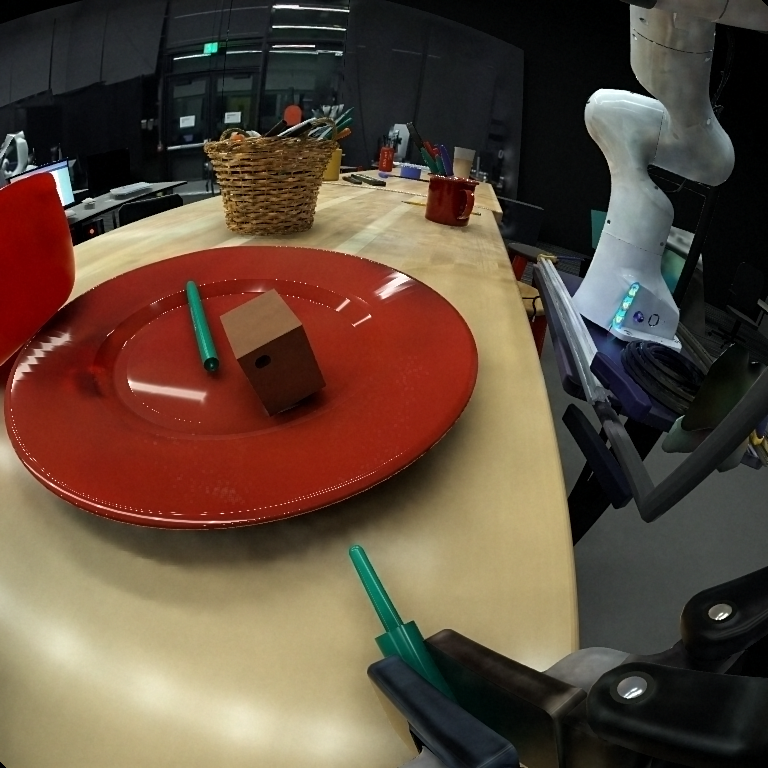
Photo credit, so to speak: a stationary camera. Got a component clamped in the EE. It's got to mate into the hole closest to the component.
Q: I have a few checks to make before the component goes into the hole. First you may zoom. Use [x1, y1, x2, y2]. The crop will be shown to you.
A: [50, 260, 470, 680]
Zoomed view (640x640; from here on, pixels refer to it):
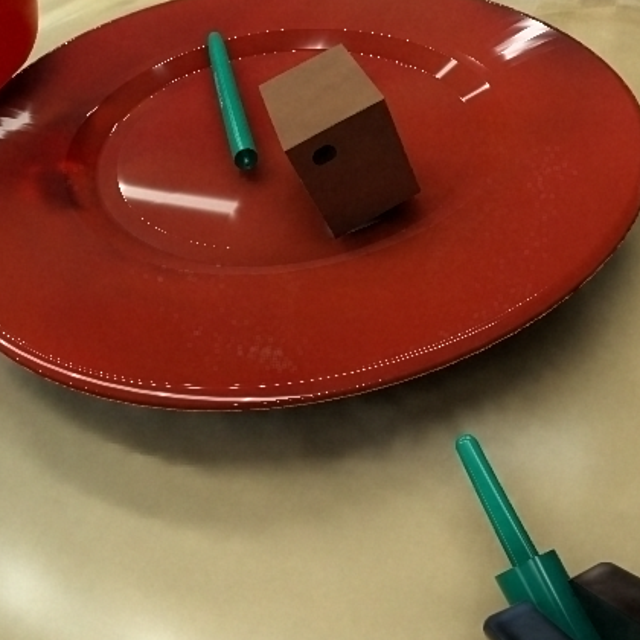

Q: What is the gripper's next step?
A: Tilt the component's rear end 5.8° to the right and 6.7° toward the viewer, pivoting on its leading end. Shift the component 4 mm to the right. Then push it straight in.
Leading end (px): (462, 436)
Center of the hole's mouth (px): (324, 154)
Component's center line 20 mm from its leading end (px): (518, 546)
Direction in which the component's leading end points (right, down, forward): [-0.44, -0.68, 0.59]
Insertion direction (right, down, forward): [-0.51, -0.56, 0.65]
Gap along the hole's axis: 84 mm
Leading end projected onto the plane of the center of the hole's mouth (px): (311, 161)
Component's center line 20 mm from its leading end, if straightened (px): (528, 538)
